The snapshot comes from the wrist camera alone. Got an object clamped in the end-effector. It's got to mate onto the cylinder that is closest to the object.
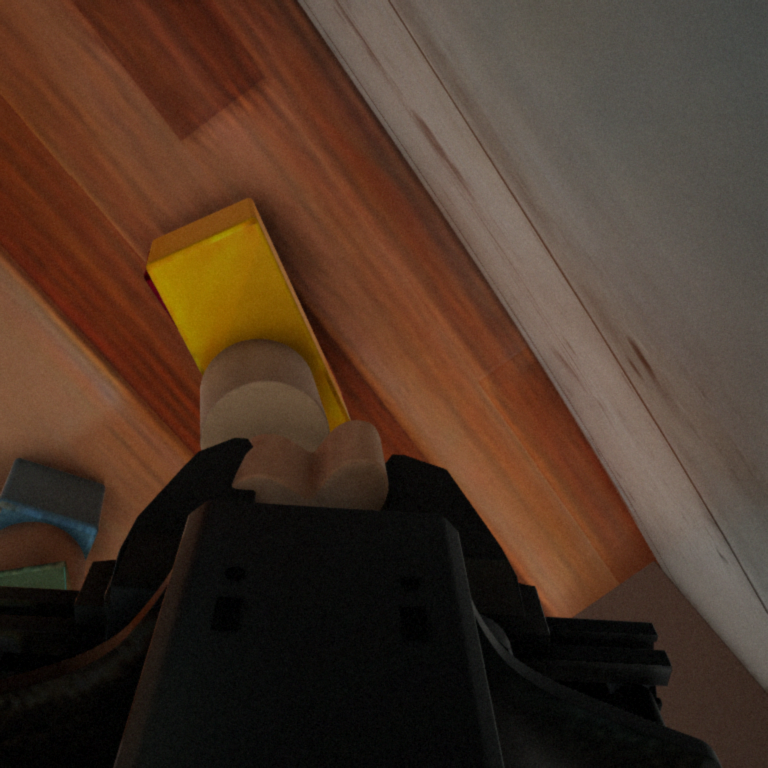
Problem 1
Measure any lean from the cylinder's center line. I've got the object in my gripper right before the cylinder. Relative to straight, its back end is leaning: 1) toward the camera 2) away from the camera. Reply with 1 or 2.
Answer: 1
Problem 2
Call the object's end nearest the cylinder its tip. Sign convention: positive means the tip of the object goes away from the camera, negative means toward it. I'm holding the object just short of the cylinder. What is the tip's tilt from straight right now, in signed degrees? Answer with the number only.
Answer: 10
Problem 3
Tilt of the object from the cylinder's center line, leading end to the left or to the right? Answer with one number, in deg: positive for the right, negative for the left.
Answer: 6
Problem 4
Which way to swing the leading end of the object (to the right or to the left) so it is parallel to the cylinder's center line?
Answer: left
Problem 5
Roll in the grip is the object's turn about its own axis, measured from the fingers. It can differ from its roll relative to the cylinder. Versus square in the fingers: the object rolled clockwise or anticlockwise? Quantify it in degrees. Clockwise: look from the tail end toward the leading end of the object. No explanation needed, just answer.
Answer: anticlockwise, 14 deg
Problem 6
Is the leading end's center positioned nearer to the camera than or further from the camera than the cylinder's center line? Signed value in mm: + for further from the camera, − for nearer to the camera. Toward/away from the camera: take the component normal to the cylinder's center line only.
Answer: -1
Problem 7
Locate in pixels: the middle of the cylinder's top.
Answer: (266, 441)
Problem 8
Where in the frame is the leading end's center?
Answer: (320, 492)
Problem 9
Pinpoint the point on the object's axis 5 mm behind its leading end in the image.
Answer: (320, 501)
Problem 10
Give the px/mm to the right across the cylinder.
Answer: 4.6
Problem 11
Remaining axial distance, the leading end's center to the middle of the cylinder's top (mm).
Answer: 31 mm
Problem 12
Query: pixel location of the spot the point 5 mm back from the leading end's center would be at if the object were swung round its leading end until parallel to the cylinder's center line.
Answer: (323, 505)
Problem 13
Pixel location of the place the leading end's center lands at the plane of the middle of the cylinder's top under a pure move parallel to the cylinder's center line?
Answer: (303, 427)
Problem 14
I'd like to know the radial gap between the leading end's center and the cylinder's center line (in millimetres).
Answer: 9 mm
